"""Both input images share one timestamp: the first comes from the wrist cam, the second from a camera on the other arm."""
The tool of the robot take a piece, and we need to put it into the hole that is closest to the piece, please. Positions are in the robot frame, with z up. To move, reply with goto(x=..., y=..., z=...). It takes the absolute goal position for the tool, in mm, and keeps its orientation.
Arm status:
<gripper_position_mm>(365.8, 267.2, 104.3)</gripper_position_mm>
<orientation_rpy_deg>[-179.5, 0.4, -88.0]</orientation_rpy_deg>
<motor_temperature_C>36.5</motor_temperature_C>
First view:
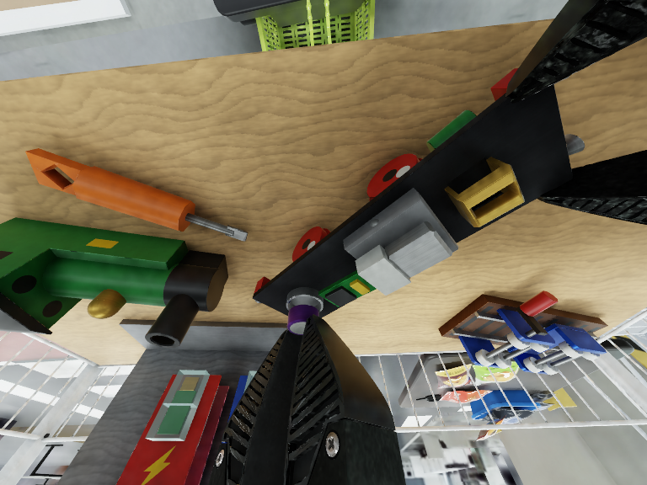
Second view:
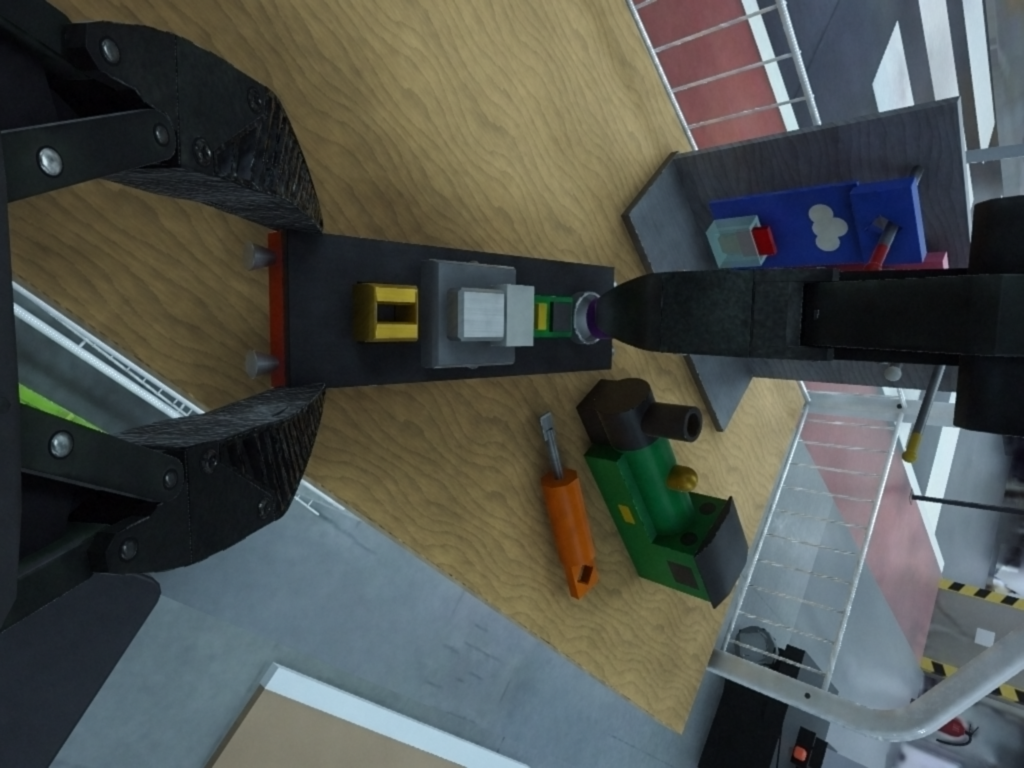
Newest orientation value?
[-179.5, 0.4, -88.0]
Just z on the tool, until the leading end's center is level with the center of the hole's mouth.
goto(x=365.8, y=267.2, z=100.5)
